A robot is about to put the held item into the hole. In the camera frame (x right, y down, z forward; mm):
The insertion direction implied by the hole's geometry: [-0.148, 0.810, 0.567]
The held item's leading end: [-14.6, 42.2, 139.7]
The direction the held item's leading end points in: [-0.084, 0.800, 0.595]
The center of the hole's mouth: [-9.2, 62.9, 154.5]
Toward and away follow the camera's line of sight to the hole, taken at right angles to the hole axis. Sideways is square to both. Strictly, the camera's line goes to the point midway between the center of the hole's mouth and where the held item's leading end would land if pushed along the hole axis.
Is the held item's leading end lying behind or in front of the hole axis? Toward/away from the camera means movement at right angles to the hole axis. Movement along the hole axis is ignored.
in front
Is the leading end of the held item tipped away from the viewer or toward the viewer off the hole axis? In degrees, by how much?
1.9 deg away
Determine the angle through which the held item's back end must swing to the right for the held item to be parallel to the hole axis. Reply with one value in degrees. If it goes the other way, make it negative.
3.5
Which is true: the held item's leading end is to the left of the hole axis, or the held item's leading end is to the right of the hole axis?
left
